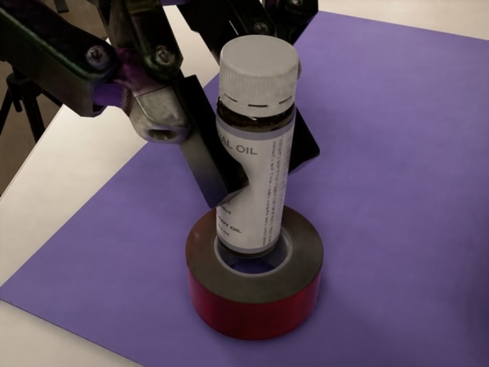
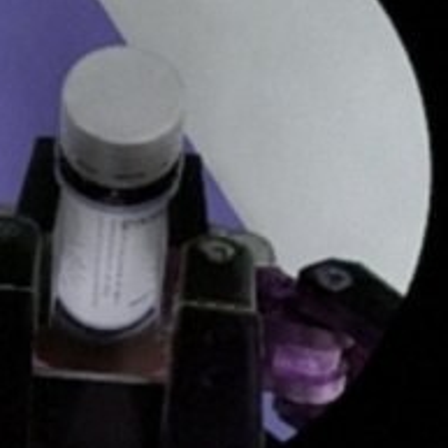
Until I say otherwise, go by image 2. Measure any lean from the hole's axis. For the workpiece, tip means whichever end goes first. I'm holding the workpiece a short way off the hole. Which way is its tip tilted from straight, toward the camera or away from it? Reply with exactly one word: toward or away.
toward

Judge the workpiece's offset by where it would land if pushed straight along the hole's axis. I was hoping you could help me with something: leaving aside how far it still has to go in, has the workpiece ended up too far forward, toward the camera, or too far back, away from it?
forward

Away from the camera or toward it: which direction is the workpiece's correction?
Away from the camera.
